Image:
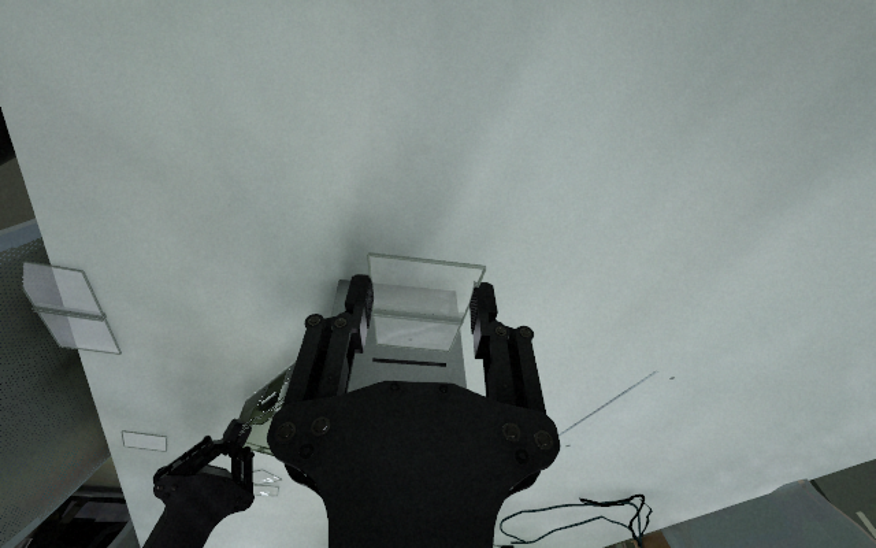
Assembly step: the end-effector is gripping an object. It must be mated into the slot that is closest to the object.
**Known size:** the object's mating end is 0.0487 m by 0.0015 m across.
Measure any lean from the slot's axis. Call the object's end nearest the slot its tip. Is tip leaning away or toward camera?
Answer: away

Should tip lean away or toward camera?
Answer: toward

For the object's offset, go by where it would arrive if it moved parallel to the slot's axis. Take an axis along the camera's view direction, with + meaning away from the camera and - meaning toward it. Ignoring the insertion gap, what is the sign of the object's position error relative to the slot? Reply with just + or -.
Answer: +

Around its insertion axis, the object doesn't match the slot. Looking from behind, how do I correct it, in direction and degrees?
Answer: Counter-clockwise by 4°

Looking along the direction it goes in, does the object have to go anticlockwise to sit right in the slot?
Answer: Yes

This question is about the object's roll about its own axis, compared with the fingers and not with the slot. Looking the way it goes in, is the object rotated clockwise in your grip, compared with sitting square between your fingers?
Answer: Yes
